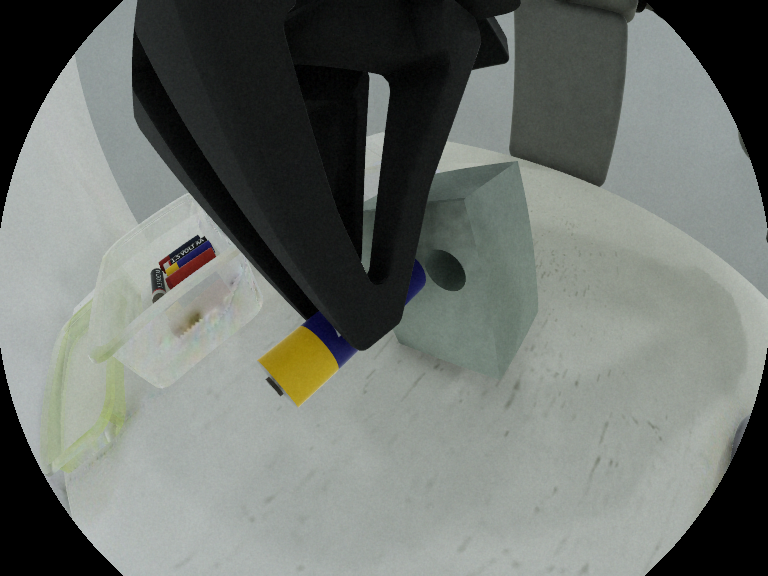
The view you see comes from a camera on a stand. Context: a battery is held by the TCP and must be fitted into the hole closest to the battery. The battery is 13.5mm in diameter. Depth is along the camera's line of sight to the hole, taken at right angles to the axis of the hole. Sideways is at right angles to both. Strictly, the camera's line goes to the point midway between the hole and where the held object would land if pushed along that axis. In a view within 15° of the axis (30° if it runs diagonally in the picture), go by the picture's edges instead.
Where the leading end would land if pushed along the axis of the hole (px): (420, 259)
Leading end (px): (407, 271)
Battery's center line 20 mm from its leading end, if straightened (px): (359, 312)
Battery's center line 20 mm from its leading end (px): (362, 310)
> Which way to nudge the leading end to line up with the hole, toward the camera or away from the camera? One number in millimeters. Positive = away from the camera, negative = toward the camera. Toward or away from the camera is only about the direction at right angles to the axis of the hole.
-5
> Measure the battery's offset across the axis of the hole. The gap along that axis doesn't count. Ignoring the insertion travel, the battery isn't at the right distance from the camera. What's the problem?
It's too far from the camera.
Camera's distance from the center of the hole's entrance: 8.1 cm
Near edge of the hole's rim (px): (457, 260)
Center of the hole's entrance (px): (444, 271)
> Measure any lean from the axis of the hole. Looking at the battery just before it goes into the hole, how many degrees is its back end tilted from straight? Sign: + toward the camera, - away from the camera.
+6°
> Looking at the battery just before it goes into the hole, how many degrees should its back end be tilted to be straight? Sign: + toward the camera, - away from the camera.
-6°
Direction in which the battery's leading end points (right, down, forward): [0.62, -0.53, 0.57]
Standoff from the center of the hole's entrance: 7 mm
